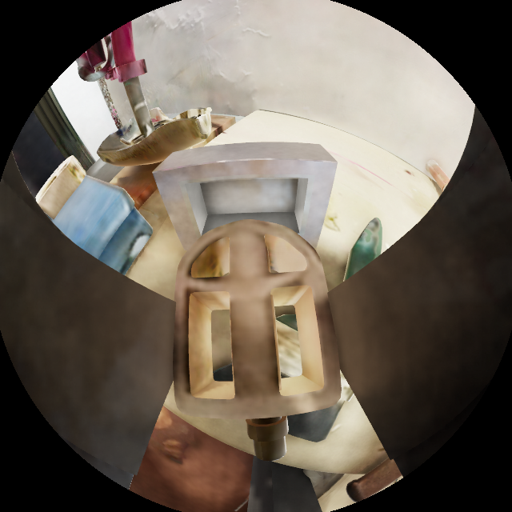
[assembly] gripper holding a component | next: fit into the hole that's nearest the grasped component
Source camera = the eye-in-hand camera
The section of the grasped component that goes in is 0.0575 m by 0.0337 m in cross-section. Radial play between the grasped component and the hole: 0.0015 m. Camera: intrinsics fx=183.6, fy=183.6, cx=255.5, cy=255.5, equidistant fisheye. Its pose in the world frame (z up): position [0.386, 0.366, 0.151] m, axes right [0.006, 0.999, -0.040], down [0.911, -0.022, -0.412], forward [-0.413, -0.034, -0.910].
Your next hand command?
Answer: Swing the component's tail end 5° left and 12° closer to the camera, pivoting on its leading end. Move the component 1 mm left and 10 mm closer to the camera. Then slide it straight in.
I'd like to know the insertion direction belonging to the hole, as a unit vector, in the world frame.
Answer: [-0.96, 0.00, -0.26]
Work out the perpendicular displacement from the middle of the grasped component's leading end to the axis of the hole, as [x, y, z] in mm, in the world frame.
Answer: [-2.8, 0.1, 10.1]
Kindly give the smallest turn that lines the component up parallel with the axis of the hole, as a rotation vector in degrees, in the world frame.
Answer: [1, -12, -4]
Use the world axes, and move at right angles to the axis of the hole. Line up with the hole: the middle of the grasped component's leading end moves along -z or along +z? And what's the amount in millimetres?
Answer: 10 mm +z
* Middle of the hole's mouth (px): (247, 209)
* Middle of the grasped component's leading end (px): (247, 239)
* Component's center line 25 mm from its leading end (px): (250, 285)
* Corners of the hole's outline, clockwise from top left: (184, 183), (308, 178), (299, 233), (201, 235)
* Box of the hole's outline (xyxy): [184, 178, 308, 235]
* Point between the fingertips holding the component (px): (250, 316)
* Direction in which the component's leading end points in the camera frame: [-0.07, -0.88, 0.46]
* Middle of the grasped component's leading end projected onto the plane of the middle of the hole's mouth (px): (248, 224)
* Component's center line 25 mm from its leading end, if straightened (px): (245, 281)
